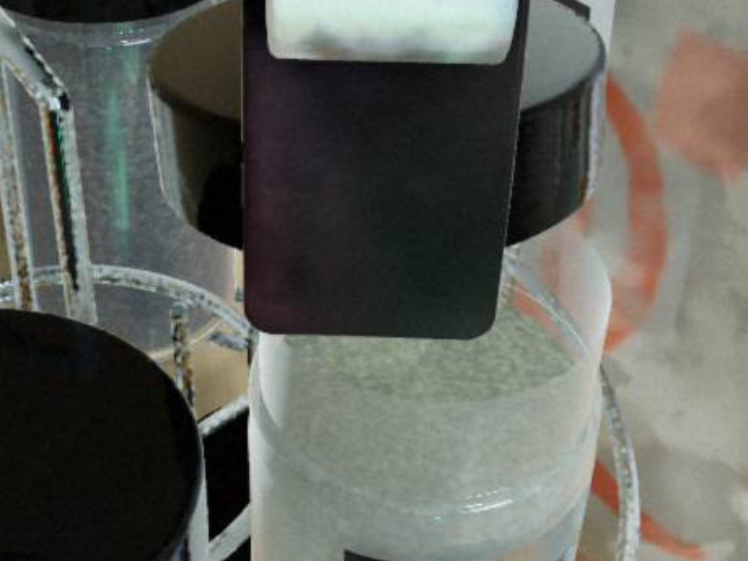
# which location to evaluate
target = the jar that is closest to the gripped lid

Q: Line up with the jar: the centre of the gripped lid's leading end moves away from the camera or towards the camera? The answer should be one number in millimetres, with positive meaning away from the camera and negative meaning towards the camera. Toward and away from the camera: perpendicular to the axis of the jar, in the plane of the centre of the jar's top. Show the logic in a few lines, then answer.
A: Bottom at (382, 160), jar at (428, 371)
Gap along the axis ≈ 30.2 mm
Pushed straight on, it lands at (370, 371)
Its miss has a component of 4.2 px towards the camera
Scale that way ≈ 5.86 px/mm
Offset = 4.2 / 5.86 = 0.7 mm
So: 0.7
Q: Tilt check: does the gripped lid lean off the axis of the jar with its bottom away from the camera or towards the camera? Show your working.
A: Bottom at (382, 160)
10 mm back along its center line: (378, 68)
If it were straight, that would be at (387, 76)
The difference has a component of 8.0 px away from the camera
At about 5.25 px/mm, that's 8.0 / 5.25 = 1.5 mm
Its top leans asin(1.5 / 10) = 9° that way, so its bottom points towards the camera
So: Towards
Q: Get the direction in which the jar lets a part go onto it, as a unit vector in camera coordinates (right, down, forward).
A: [-0.08, 0.77, 0.64]
